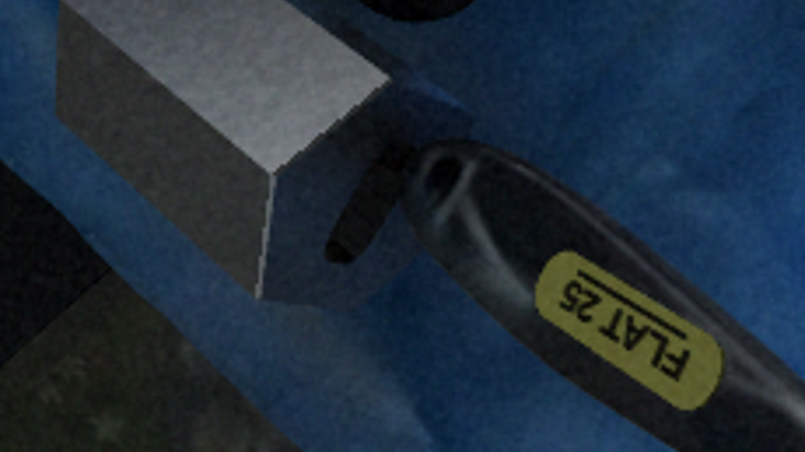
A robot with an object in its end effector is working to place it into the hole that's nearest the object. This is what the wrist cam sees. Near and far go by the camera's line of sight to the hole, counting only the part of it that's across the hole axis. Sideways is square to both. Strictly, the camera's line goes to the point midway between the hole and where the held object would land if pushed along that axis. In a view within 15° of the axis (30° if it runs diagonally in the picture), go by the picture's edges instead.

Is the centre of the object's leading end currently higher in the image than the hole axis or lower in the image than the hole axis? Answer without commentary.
Higher
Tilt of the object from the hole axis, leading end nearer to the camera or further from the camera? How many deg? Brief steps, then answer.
If it were straight, the object would be seen about 54° from end-on
It's seen about 39° from end-on
Its tail end leans 54 - 39 = 15° nearer to the camera, so its leading end points further from the camera
So: Further, 15°
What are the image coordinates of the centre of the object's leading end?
x=415, y=165
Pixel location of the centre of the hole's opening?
x=371, y=203
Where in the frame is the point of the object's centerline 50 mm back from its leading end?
x=614, y=316
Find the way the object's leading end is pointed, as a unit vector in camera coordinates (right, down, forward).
[-0.64, -0.38, 0.67]
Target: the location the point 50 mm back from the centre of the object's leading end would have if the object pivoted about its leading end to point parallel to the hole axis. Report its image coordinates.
x=654, y=349
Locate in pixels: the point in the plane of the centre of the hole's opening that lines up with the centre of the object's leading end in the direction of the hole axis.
x=409, y=161
